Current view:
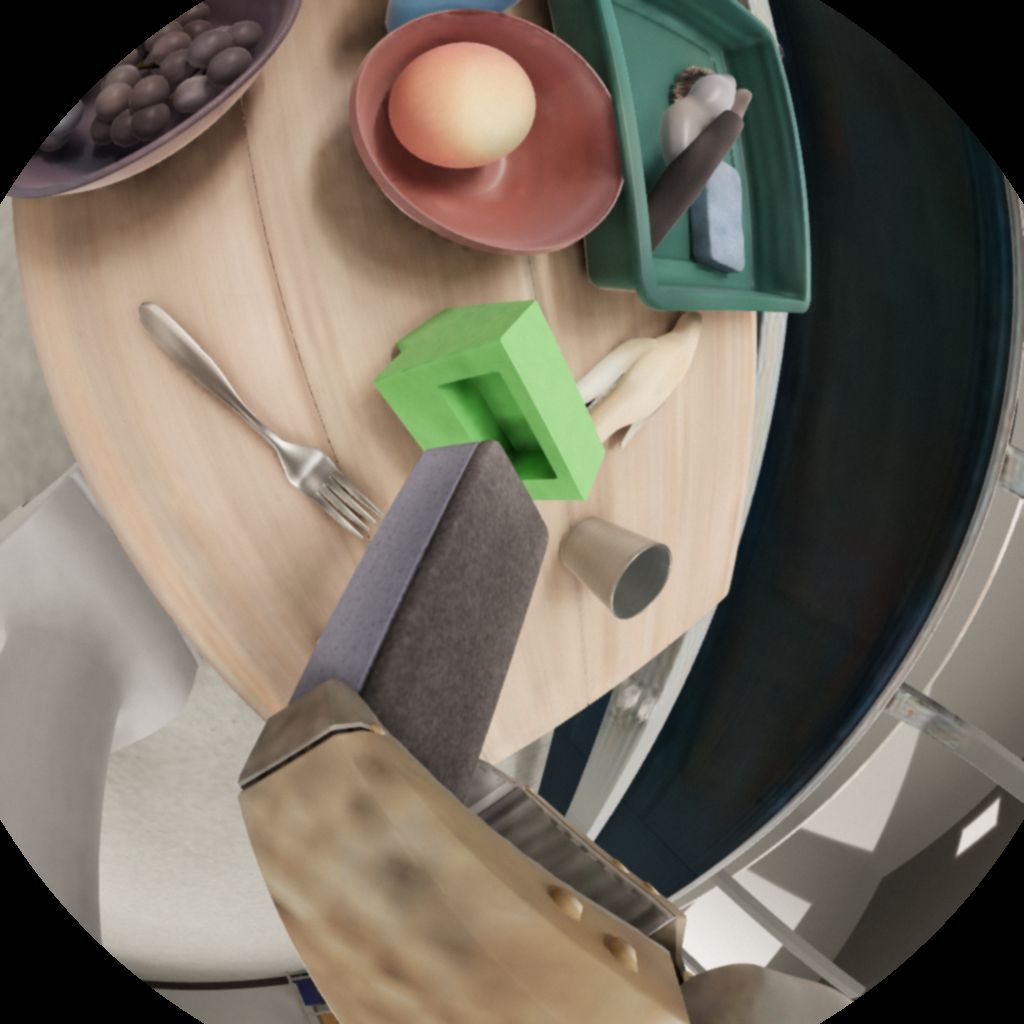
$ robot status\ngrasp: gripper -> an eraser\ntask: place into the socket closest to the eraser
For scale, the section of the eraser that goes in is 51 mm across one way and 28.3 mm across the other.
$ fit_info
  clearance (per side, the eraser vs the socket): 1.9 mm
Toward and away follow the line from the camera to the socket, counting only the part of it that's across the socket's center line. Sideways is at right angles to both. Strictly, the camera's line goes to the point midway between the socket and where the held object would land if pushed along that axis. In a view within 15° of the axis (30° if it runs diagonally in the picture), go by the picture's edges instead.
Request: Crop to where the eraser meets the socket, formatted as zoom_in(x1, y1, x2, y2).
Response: zoom_in(240, 220, 870, 850)
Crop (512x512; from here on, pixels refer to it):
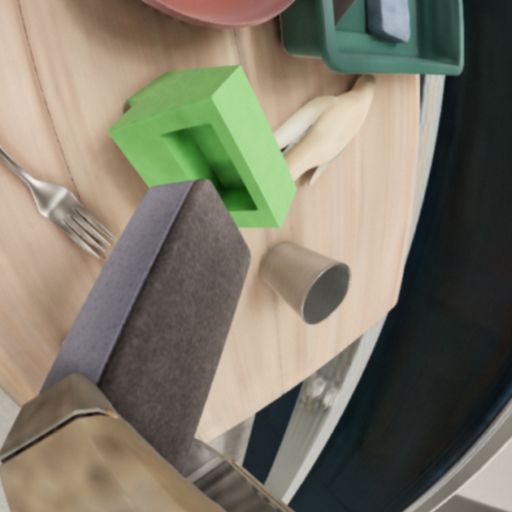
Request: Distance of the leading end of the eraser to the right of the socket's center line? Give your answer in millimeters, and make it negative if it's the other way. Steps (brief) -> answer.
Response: Leading end at [206, 219], socket at [210, 173]
Gap along the axis ≈ 27.5 mm
Pushed straight in, it lands at [230, 178]
Its miss has a component of 20.1 px to the right
Scale that way ≈ 2.02 px/mm
Offset = 20.1 / 2.02 = 10.0 mm
=> +10.0
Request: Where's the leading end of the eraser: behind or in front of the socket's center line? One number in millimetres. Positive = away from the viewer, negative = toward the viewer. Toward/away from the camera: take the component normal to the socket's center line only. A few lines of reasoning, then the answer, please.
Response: Leading end at [206, 219], socket at [210, 173]
Gap along the axis ≈ 27.5 mm
Pushed straight in, it lands at [230, 178]
Its miss has a component of 5.5 px toward the viewer
Scale that way ≈ 1.29 px/mm
Offset = 5.5 / 1.29 = 4.3 mm
=> -4.3
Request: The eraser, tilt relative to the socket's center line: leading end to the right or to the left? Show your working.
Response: Leading end at [206, 219]
50 mm back along its center line: [163, 320]
If it were straight, that would be at [150, 316]
The difference has a component of 12.9 px to the right
At about 2.67 px/mm, that's 12.9 / 2.67 = 4.8 mm
Its rear end leans asin(4.8 / 50) = 6° that way, so its leading end points to the left
=> Left
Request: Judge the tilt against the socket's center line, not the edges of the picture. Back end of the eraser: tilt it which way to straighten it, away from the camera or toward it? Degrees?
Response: Away from the camera, 5°
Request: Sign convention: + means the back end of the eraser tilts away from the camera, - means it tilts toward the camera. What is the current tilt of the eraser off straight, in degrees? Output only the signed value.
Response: -5
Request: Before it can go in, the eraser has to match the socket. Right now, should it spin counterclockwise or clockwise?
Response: counterclockwise
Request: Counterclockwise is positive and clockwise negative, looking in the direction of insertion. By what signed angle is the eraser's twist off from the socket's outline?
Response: -4°
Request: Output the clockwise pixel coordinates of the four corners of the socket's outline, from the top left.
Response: [159, 135], [209, 122], [258, 210], [210, 211]
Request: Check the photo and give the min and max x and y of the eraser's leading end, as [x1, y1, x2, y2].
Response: [154, 175, 252, 252]
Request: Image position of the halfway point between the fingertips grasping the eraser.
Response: [120, 412]
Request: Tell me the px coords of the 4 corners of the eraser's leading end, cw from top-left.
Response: [154, 184], [211, 175], [252, 252], [202, 252]
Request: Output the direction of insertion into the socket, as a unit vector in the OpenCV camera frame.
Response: [0.40, -0.76, 0.51]
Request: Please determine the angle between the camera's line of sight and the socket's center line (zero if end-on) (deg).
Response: 51
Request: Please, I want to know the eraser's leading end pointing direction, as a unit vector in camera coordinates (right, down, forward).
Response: [0.29, -0.77, 0.57]
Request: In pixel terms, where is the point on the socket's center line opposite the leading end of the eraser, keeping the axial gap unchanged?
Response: [184, 212]
